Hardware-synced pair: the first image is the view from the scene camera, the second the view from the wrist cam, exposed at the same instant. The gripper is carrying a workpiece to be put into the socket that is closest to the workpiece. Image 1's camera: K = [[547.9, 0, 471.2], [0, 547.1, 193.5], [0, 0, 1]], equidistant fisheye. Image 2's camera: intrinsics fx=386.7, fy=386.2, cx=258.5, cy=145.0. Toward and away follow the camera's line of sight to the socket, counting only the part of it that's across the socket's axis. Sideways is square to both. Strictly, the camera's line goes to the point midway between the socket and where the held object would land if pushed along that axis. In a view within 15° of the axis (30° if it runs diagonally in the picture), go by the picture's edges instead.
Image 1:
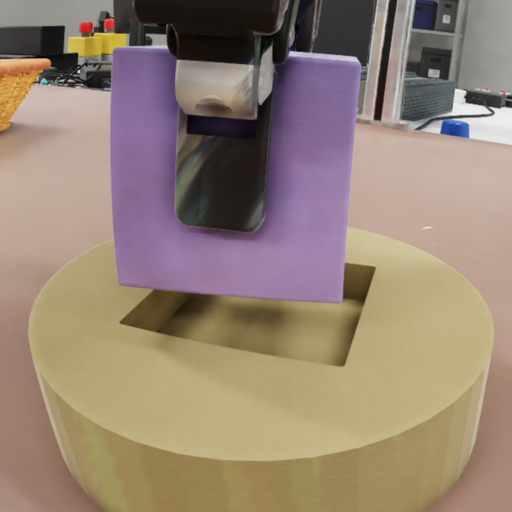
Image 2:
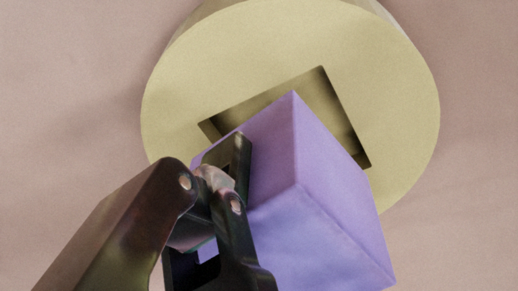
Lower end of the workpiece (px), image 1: (244, 254)
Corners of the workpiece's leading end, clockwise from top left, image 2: (191, 158), (292, 87), (367, 175), (269, 227)
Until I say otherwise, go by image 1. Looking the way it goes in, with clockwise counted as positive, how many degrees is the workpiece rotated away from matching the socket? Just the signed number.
-11
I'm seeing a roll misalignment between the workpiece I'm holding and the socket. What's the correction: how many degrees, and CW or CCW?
11° CW
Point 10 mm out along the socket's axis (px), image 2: (287, 158)
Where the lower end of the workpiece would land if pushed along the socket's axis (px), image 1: (244, 292)
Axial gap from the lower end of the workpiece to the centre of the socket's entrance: 13.0 mm
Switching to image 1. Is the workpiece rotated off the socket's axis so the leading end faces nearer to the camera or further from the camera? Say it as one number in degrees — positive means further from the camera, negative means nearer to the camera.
-1
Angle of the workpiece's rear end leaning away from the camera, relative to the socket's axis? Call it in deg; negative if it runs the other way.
1
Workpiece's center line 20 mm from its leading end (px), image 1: (244, 190)
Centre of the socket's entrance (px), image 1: (260, 293)
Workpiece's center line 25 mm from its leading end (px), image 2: (279, 203)
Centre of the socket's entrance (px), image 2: (287, 145)
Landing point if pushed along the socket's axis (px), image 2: (279, 150)
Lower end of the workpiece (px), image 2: (279, 166)
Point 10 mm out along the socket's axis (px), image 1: (259, 264)
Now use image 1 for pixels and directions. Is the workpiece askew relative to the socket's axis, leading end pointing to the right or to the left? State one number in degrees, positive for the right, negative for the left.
0
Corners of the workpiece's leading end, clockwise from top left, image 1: (177, 216), (342, 228), (342, 305), (116, 286)
